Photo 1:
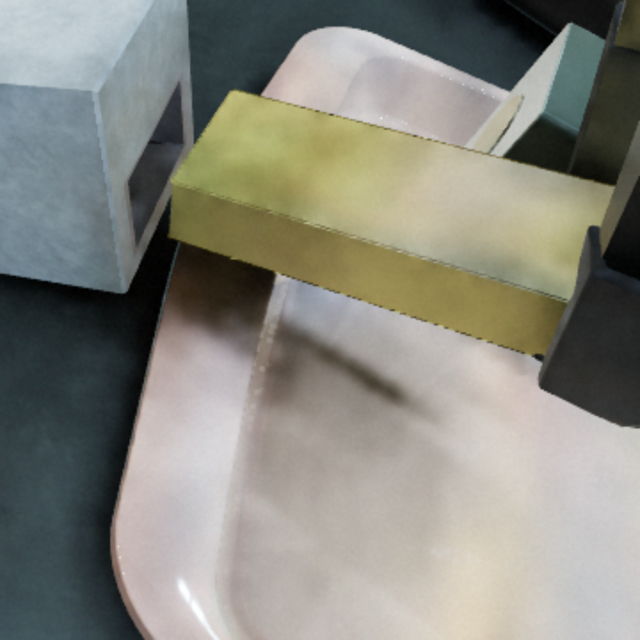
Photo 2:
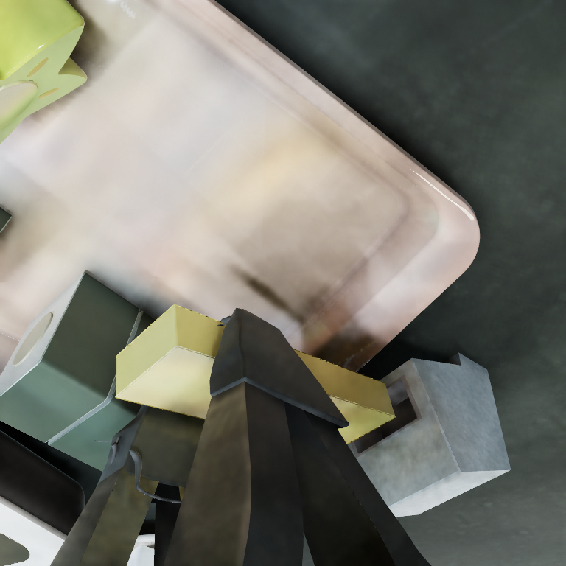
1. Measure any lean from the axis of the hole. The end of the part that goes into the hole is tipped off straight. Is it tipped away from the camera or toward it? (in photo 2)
away
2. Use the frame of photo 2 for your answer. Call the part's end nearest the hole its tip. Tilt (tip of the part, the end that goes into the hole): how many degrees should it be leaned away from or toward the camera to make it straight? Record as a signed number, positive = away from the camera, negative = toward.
-3°
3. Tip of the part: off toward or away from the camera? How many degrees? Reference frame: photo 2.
Away, 3°
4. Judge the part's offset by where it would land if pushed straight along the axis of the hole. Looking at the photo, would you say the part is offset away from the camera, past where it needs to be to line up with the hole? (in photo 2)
Yes
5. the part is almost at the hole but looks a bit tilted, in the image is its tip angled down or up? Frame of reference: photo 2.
its tip is angled down.
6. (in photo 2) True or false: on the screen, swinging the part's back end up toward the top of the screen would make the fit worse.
True
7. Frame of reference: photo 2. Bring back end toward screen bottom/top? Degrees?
Toward screen bottom, 9°
